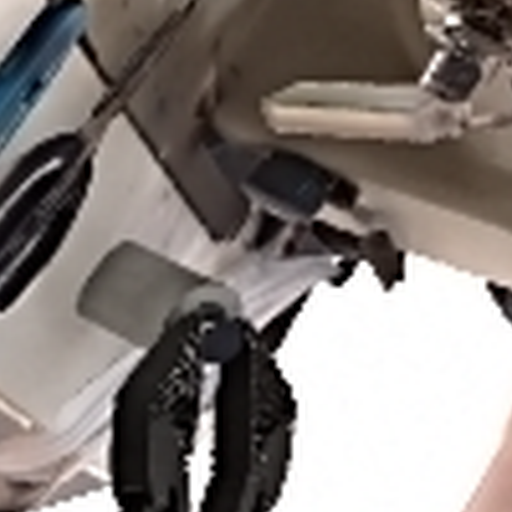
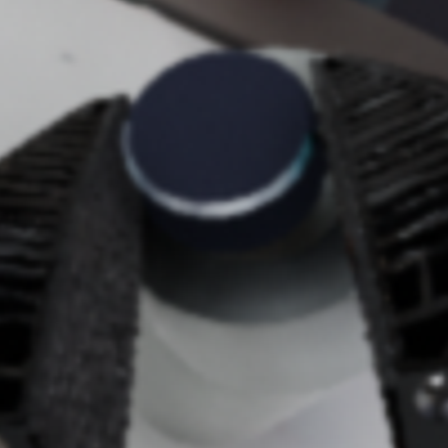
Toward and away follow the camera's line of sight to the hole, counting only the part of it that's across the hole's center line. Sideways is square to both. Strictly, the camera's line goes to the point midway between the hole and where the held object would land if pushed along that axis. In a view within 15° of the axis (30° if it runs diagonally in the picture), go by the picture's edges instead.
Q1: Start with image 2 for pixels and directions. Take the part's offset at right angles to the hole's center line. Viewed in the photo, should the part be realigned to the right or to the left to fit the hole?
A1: Right
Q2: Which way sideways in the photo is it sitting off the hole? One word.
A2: left
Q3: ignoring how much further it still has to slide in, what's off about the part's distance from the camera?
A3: it's too close
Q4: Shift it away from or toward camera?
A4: Away
